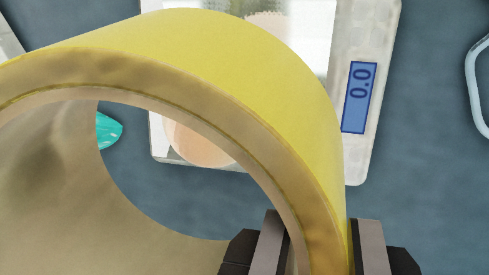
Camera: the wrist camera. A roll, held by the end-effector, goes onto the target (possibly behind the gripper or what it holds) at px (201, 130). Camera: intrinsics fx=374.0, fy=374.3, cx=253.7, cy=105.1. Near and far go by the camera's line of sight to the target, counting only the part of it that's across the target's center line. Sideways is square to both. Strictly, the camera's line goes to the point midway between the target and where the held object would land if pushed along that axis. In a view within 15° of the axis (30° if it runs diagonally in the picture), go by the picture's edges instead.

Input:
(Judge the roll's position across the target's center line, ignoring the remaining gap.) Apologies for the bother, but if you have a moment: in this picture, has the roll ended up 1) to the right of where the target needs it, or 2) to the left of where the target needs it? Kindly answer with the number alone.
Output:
1

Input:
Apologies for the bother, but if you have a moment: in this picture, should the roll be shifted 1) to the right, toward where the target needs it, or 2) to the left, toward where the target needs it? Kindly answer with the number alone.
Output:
2

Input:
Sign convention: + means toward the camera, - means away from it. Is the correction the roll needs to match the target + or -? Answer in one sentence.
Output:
The correction is -.
